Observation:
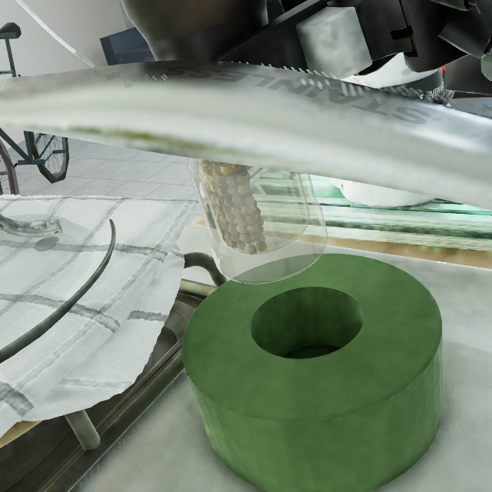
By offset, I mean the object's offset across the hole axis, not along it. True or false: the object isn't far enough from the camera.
False

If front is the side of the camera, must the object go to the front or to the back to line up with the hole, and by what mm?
To the front, 6 mm.

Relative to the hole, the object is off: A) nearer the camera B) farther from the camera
B

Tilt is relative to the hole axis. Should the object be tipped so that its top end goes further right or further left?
right

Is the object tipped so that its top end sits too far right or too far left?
left

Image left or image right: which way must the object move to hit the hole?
Image right

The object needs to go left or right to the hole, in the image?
Right
